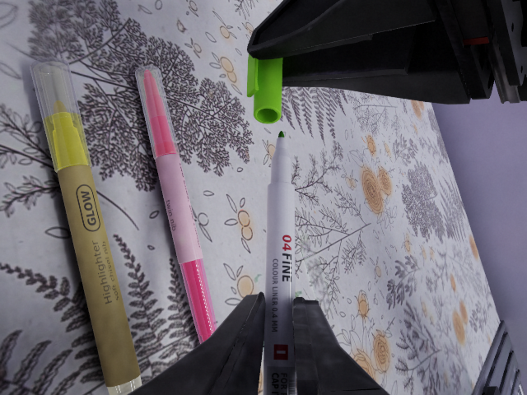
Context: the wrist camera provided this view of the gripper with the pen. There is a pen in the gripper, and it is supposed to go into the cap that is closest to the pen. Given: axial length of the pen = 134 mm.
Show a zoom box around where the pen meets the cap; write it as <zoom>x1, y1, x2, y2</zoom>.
<zoom>230, 100, 360, 230</zoom>
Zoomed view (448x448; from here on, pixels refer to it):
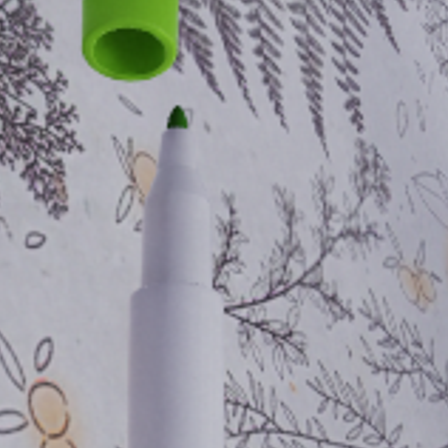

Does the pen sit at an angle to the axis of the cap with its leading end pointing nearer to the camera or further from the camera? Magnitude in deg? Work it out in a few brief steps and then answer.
If it were straight, the pen would be seen about 53° from end-on
It's seen about 61° from end-on
Its rear end leans 61 - 53 = 8° further from the camera, so its leading end points nearer to the camera
Answer: nearer, 8°

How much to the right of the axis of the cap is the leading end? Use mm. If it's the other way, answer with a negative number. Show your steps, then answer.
Leading end at (177, 106), cap at (128, 52)
Gap along the axis ≈ 7.4 mm
Pushed straight in, it lands at (178, 54)
Its miss has a component of 49.8 px to the right
Scale that way ≈ 8.63 px/mm
Offset = 49.8 / 8.63 = 5.8 mm
Answer: 5.8

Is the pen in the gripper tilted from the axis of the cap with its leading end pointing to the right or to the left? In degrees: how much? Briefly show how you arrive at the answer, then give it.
Leading end at (177, 106)
30 mm back along its center line: (175, 355)
If it were straight, that would be at (173, 341)
The difference has a component of 3.3 px to the right
At about 9.49 px/mm, that's 3.3 / 9.49 = 0.3 mm
Its rear end leans asin(0.3 / 30) = 1° that way, so its leading end points to the left
Answer: left, 1°

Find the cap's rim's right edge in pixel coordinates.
(165, 52)

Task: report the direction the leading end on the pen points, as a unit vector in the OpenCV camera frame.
[0.02, -0.93, 0.35]

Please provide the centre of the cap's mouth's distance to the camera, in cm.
17.9 cm
